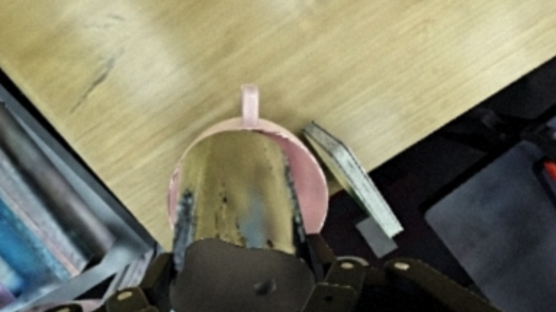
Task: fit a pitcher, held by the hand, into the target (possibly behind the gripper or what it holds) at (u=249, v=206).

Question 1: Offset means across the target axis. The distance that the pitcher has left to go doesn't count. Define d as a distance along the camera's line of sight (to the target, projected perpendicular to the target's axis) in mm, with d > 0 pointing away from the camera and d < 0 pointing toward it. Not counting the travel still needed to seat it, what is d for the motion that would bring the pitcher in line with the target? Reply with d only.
31
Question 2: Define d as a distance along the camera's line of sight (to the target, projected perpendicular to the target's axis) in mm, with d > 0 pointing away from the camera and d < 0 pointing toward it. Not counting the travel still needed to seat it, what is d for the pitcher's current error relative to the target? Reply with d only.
-31
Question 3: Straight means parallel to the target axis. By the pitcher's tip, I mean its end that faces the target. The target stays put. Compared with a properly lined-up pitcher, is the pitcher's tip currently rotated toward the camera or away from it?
The tip is rotated 19° toward the camera.
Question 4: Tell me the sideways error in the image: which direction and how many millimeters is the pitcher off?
Left, 8 mm
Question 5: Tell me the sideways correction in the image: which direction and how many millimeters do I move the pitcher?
Right, 8 mm
